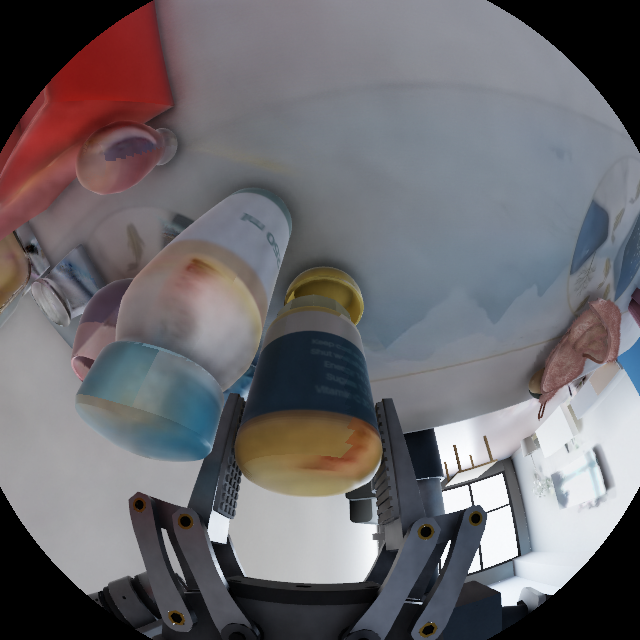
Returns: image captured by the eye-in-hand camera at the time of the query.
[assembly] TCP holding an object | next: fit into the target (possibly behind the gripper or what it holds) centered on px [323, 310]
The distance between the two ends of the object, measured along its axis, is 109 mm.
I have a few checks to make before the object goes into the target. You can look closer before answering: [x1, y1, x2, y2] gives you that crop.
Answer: [150, 250, 540, 640]
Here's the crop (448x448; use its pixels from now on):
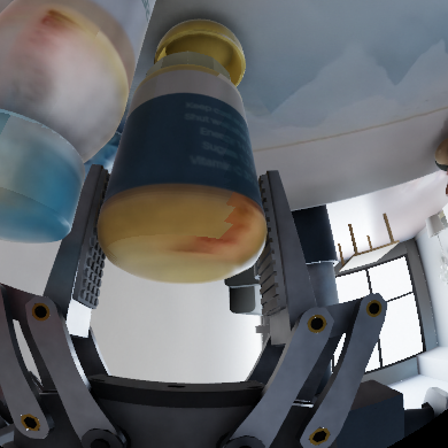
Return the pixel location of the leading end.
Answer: (187, 89)
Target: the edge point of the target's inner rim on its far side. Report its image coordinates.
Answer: (198, 100)
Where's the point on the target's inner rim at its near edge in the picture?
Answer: (200, 33)
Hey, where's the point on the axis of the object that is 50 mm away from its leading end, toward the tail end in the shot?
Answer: (184, 151)
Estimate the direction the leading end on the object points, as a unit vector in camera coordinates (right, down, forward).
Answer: [0.01, -0.56, 0.83]
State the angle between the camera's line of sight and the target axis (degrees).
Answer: 39°
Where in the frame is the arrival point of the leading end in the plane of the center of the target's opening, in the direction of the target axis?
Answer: (188, 70)
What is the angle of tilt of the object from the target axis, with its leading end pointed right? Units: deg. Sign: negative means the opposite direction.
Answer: 0
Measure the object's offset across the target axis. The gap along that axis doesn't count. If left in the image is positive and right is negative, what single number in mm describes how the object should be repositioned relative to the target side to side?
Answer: -6.9 mm
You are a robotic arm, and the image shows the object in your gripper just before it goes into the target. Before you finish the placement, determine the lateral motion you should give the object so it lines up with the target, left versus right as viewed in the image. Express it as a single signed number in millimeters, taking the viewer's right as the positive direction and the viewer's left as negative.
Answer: +6.9 mm
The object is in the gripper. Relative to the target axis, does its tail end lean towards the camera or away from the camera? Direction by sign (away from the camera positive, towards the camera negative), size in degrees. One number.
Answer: -7
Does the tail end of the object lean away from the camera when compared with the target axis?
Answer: No
